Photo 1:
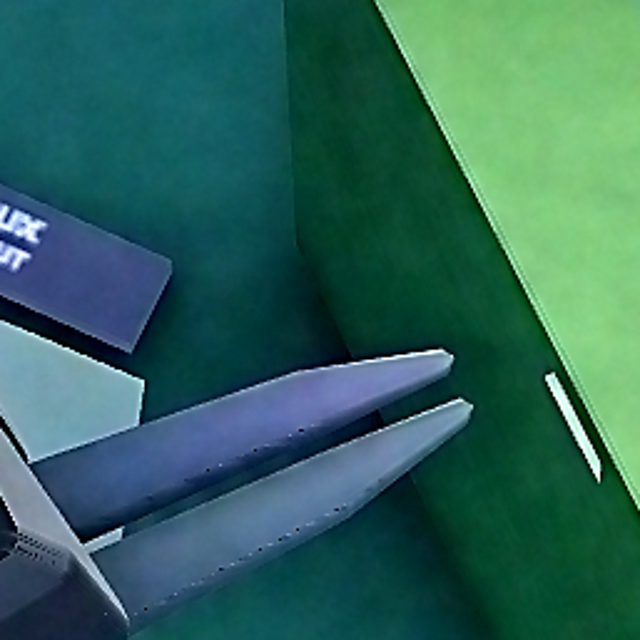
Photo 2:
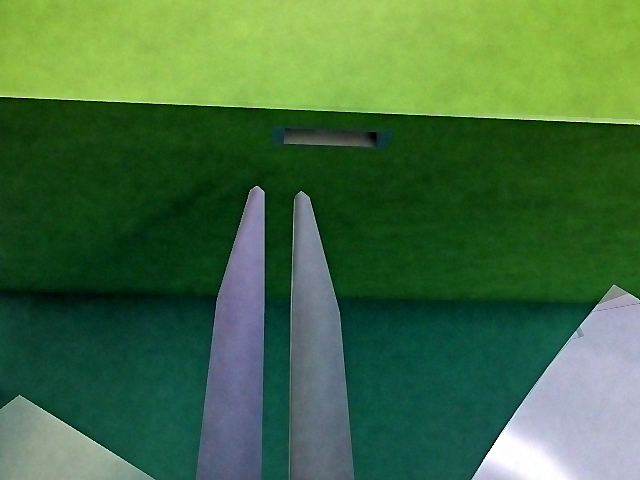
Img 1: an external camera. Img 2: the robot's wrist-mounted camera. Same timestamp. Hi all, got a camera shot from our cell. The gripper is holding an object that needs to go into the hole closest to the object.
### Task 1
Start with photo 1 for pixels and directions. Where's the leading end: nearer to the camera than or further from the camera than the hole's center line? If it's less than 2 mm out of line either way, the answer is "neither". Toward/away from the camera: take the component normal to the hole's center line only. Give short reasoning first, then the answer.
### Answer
Photo 1: leading end at [465, 380], hole at [572, 419]
Photo 2: leading end at [278, 187], hole at [332, 138]
Let g be the gap along the axis, d the offset away from photo 1's camera, and s the offset downward in photo 1
s ≈ -7.2 mm
In photo 1 it looks 7.9 mm out along the axis: 0.98 g + 0.21 d = 7.9
In photo 2 it looks -6.5 mm across the axis (right is positive): -0.49 d + 0.87 s = -6.5
Solving: g = 8.0 mm, d = 0.5 mm
Answer: neither

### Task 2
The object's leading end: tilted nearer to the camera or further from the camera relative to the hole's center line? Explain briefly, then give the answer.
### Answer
Leading end at [465, 380]
30 mm back along its center line: [170, 510]
If it were straight, that would be at [167, 500]
The difference has a component of 2.2 px further from the camera
At about 1.24 px/mm, that's 2.2 / 1.24 = 1.8 mm
Its tail end leans asin(1.8 / 30) = 3° that way, so its leading end points nearer to the camera
Answer: Nearer

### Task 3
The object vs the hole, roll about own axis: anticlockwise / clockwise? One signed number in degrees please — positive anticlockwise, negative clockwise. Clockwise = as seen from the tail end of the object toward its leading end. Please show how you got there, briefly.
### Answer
Across its leading end, its midline runs from [449, 349] to [481, 412]
Matched to the hole, that would run from [449, 349] to [481, 411]
So it's rolled about 1° clockwise
Answer: -1
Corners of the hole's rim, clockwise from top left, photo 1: [545, 356], [601, 463], [599, 483], [544, 376]
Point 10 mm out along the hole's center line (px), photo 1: [475, 459]
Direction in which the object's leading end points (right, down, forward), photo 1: [0.90, -0.39, 0.20]
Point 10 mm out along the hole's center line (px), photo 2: [332, 211]
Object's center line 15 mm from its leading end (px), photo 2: [276, 310]
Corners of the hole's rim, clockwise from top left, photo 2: [285, 128], [382, 132], [376, 147], [283, 143]
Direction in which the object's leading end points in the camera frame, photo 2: [0.00, -0.97, 0.25]
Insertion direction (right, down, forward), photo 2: [0.00, -0.95, 0.31]
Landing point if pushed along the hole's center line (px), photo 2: [279, 127]
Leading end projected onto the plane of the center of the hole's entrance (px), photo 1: [542, 349]

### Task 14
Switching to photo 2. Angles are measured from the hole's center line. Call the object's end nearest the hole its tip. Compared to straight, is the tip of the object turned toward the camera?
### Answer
Yes

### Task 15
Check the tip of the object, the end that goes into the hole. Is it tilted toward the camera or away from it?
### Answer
Toward the camera
